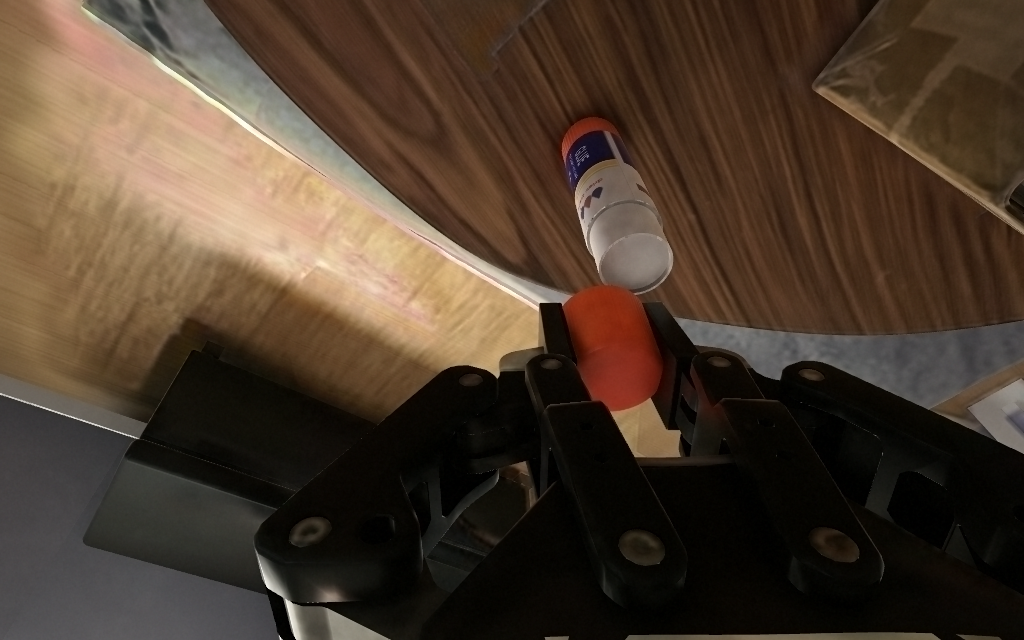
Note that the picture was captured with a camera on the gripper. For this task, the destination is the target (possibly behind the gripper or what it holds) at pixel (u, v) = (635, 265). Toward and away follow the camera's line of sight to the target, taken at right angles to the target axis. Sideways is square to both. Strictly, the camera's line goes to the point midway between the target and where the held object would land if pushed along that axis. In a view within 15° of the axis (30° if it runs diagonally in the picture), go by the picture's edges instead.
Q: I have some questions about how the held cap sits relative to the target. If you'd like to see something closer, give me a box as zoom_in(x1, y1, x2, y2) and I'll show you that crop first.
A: zoom_in(460, 130, 760, 430)
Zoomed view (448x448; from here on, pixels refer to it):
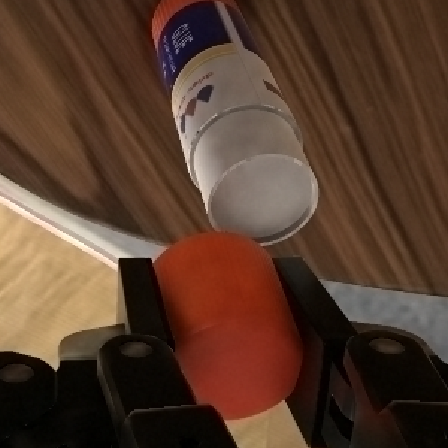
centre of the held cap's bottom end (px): [209, 284]
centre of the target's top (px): [262, 202]
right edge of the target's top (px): [318, 184]
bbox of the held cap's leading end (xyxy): [143, 230, 275, 333]
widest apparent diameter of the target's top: 115 px
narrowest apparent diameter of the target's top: 89 px
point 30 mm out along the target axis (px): [296, 292]
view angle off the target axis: 37°
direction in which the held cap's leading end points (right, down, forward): [-0.05, -0.63, 0.78]
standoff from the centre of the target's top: 17.0 mm
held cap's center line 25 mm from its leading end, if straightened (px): [231, 373]
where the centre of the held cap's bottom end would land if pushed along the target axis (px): [196, 235]
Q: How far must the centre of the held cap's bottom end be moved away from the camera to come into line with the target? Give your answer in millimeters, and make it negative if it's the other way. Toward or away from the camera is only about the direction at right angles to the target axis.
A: -3.2
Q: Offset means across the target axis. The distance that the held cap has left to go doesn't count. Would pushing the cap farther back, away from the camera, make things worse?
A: Yes
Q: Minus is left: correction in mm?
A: 15.5 mm
